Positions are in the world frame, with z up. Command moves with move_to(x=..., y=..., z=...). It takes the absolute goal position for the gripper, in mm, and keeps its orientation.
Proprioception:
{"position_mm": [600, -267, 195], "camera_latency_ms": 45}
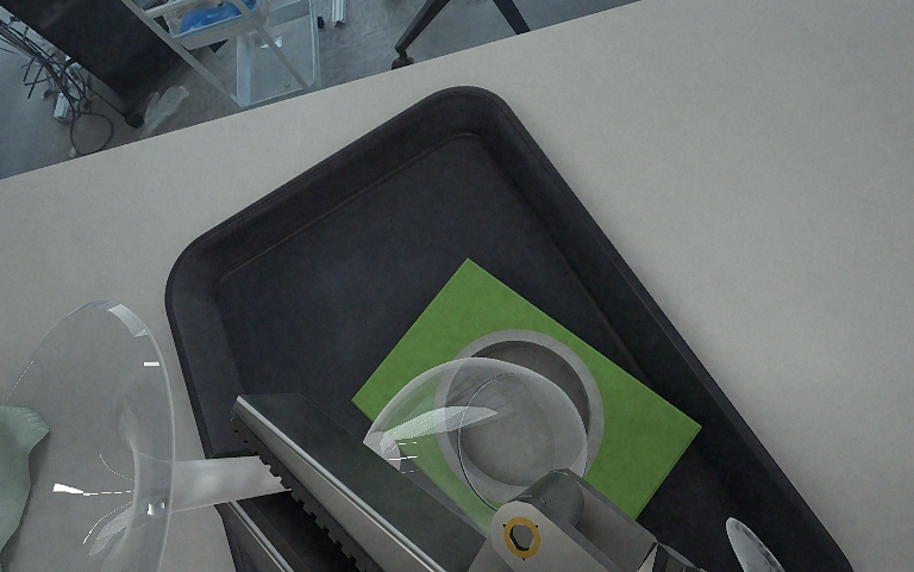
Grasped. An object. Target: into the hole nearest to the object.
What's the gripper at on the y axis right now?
-267 mm
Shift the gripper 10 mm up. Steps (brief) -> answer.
Now at [600, -267, 195]
Move by [0, 0, 10]
x: 600 + 0 = 600
y: -267 + 0 = -267
z: 195 + 10 = 205
=> move_to(x=600, y=-267, z=205)
